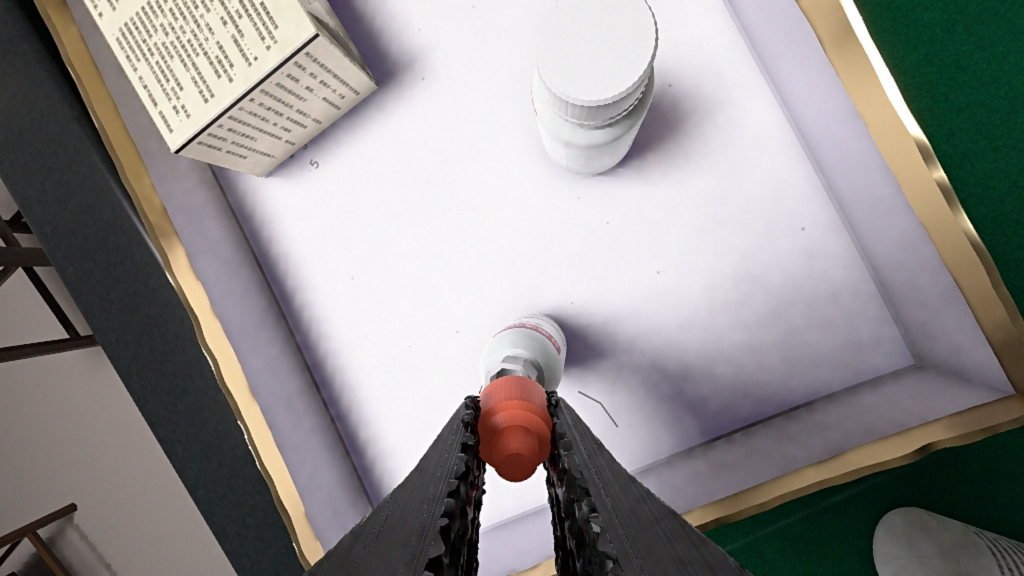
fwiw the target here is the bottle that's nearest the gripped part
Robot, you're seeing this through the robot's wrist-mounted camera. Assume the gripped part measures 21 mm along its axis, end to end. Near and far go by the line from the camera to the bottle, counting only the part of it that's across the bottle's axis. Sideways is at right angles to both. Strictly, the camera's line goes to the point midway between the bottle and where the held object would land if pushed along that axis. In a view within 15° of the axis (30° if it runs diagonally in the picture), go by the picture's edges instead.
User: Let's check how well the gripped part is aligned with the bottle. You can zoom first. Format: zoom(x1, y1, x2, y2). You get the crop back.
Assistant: zoom(430, 290, 620, 480)
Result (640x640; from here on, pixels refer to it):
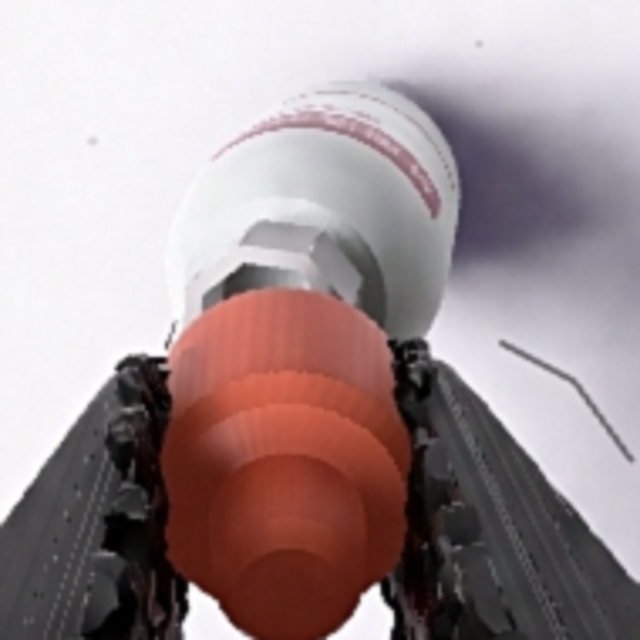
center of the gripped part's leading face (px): (282, 405)
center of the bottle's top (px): (264, 332)
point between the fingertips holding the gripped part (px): (280, 420)
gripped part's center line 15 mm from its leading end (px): (287, 533)
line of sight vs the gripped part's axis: 30.3°
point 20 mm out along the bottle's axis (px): (212, 430)
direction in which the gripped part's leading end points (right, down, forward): [-0.02, -0.22, 0.98]
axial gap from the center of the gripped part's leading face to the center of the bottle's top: 8.8 mm
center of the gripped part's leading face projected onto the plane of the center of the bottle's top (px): (299, 364)

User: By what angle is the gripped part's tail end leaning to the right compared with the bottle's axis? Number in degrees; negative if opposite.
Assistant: +13.1

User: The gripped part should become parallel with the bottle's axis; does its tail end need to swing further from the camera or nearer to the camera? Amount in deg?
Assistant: nearer, 4.3°

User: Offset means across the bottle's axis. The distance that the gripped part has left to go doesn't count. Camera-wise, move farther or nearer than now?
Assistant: Nearer

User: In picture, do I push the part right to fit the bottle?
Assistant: No

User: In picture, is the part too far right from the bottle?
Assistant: Yes
